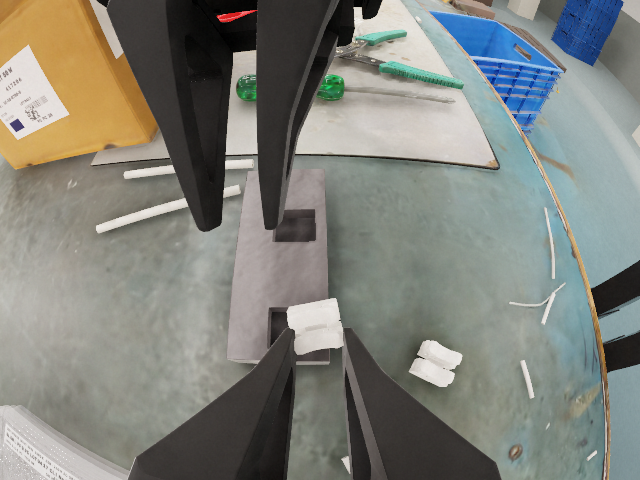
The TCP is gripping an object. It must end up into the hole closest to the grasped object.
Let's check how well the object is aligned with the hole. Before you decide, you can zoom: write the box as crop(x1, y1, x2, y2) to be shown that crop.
crop(230, 240, 380, 390)
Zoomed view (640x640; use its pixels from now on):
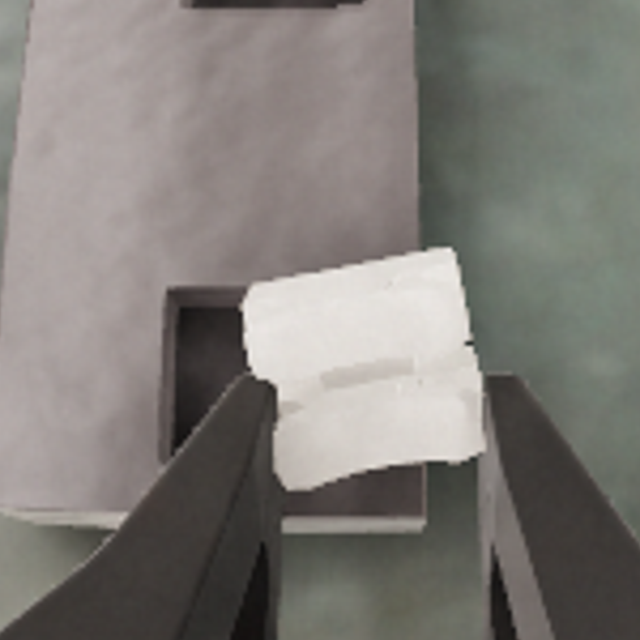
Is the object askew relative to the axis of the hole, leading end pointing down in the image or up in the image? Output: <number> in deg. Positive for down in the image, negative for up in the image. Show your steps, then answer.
Leading end at [369, 350]
10 mm back along its center line: [366, 380]
If it were straight, that would be at [368, 327]
The difference has a component of 50.4 px down in the image
At about 11.14 px/mm, that's 50.4 / 11.14 = 4.5 mm
Its tail end leans asin(4.5 / 10) = 27° that way, so its leading end points up in the image
=> -27
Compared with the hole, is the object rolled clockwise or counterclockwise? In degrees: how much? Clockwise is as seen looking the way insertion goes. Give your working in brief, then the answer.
Across its leading end, its midline runs from [270, 368] to [470, 331]
Matched to the hole, that would run from [268, 351] to [471, 349]
So it's rolled about 11° counterclockwise
=> counterclockwise, 11°
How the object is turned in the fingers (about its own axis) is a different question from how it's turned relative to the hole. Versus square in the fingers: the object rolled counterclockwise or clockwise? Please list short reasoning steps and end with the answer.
Across its leading end, its midline runs from [270, 368] to [470, 331]
Square in the fingers, that would run from [268, 350] to [471, 350]
So it's rolled about 11° counterclockwise
=> counterclockwise
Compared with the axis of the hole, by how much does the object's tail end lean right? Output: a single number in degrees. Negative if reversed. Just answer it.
-1
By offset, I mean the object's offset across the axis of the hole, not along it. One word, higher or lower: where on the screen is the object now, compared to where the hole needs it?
higher
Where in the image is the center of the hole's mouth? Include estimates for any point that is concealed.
[263, 375]
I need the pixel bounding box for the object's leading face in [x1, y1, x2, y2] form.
[251, 245, 486, 451]
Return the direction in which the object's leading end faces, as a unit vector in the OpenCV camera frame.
[0.02, 0.02, 1.00]
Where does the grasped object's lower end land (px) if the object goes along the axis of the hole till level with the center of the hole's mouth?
[370, 365]
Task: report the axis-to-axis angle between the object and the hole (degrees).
27°
